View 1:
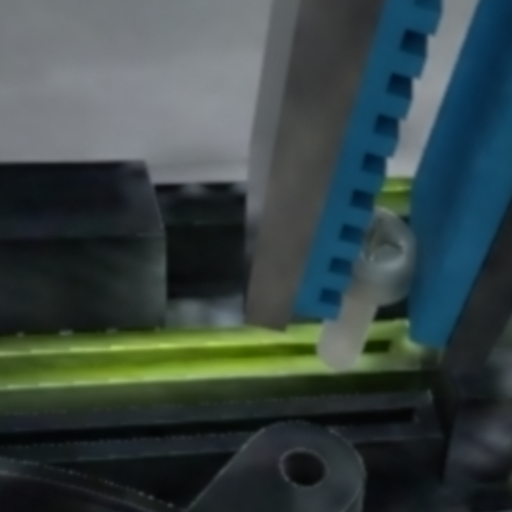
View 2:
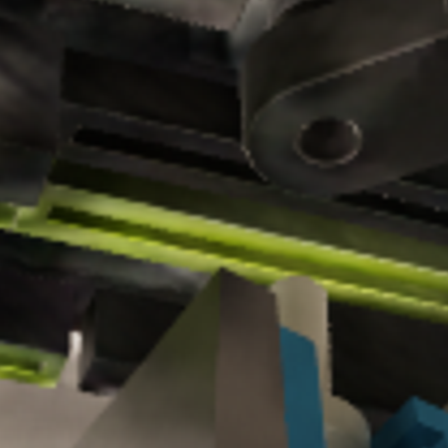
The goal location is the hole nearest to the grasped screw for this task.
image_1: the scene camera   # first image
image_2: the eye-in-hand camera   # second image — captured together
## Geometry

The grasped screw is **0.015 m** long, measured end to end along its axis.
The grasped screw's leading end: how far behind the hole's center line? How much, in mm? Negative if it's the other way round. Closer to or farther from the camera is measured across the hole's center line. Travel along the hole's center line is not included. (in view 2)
0.4

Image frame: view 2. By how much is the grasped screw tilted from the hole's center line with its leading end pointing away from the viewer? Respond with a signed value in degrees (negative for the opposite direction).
9
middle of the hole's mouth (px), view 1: [303, 467]
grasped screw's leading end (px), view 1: [336, 355]
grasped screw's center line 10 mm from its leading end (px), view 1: [360, 280]
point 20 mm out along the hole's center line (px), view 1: [318, 309]
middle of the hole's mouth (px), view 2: [329, 142]
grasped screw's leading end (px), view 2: [296, 293]
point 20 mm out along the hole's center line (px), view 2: [354, 380]
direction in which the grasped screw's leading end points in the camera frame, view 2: [0.09, -0.69, 0.72]
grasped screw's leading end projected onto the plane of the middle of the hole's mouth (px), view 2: [284, 150]
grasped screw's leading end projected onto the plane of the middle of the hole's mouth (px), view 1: [326, 451]
